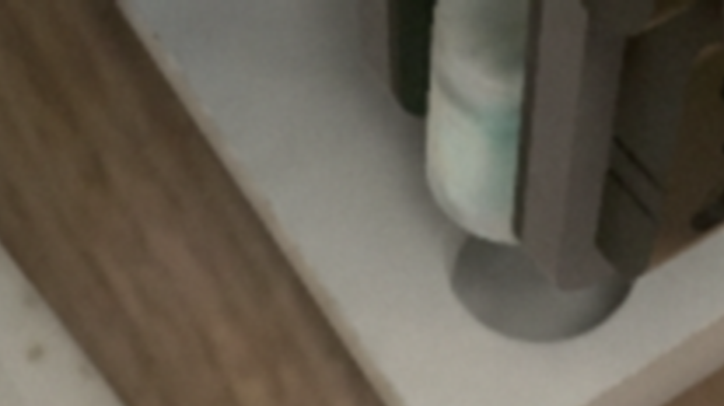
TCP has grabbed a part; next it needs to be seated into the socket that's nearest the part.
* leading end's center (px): [523, 165]
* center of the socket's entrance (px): [542, 247]
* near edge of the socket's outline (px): [547, 343]
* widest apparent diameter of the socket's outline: 200 px
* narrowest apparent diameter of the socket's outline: 188 px
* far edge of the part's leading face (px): [518, 90]
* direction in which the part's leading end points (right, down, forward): [-0.02, 0.47, 0.88]
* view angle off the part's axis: 38.9 deg
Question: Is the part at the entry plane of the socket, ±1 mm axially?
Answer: no
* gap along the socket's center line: 8.8 mm
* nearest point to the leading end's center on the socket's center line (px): [540, 214]
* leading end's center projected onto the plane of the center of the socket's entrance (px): [526, 200]
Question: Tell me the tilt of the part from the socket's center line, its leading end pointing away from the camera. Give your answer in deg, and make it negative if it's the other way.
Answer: -15.6
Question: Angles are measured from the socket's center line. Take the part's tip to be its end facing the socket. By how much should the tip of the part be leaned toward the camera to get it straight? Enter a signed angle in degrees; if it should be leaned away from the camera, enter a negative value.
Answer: -15.6°
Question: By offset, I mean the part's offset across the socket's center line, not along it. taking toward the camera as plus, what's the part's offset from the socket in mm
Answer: -5.0 mm
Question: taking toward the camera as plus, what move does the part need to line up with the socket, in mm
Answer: +5.0 mm
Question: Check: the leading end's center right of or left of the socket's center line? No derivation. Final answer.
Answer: left
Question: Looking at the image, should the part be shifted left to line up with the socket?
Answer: No
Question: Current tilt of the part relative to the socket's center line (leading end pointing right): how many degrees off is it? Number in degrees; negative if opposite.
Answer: -3.3
